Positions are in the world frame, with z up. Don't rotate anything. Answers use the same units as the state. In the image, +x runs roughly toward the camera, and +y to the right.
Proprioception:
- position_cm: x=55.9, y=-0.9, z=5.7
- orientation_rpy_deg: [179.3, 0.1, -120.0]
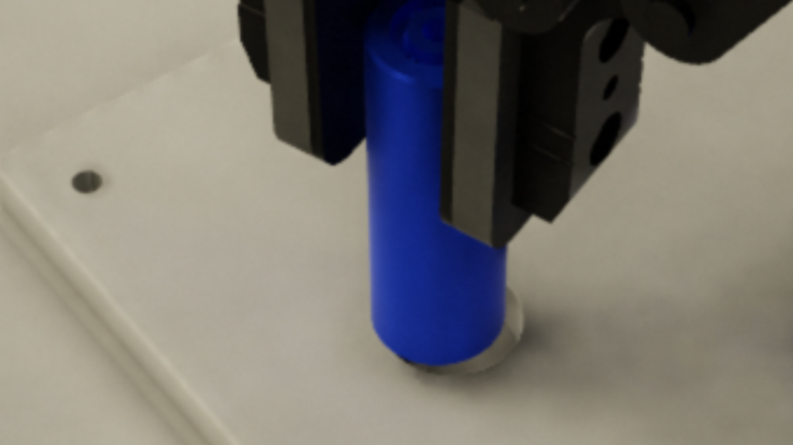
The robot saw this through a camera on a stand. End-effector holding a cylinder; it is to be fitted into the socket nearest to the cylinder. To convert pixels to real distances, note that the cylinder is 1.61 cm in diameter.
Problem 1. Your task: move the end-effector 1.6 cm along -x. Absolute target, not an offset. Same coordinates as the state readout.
x=54.3, y=-0.9, z=5.7
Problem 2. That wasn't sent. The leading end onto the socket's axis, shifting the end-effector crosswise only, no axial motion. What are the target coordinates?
x=55.6, y=-0.7, z=5.7
